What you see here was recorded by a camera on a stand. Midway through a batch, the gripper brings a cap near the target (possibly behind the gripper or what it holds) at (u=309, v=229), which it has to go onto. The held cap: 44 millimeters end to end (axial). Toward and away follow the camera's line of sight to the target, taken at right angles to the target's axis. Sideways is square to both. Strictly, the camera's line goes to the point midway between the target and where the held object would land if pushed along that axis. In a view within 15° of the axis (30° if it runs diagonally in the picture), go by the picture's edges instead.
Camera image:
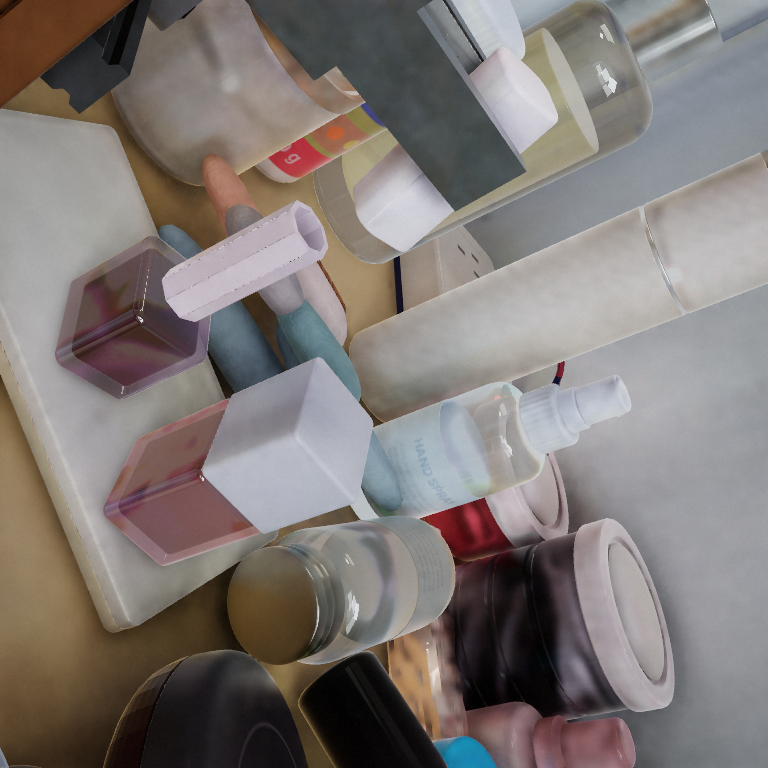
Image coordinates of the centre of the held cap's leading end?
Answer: [380, 218]
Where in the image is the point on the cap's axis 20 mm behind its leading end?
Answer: [444, 160]
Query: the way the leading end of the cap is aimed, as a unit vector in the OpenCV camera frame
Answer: [-0.68, 0.51, 0.52]
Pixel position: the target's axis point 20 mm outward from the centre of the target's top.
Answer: [382, 190]
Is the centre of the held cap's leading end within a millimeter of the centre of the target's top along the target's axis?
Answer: no
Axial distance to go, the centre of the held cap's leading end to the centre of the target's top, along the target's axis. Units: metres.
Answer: 0.0163 m
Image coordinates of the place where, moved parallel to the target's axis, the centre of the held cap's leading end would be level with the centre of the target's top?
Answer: [321, 248]
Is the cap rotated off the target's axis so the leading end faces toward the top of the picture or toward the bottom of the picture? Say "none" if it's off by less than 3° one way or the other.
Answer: down
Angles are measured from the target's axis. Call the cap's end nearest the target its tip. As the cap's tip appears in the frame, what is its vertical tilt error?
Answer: Tip tilted down
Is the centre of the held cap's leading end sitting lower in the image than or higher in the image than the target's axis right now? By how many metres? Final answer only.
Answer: lower, 0.0052 m
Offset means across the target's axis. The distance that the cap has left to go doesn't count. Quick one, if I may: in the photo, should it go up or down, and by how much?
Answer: Up, 5.2 mm
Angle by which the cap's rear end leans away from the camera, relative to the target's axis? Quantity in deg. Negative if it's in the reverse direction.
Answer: -4
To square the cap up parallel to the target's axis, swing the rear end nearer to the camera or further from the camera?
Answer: further
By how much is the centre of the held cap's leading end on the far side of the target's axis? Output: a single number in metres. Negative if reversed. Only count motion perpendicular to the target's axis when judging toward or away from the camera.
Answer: 0.0007
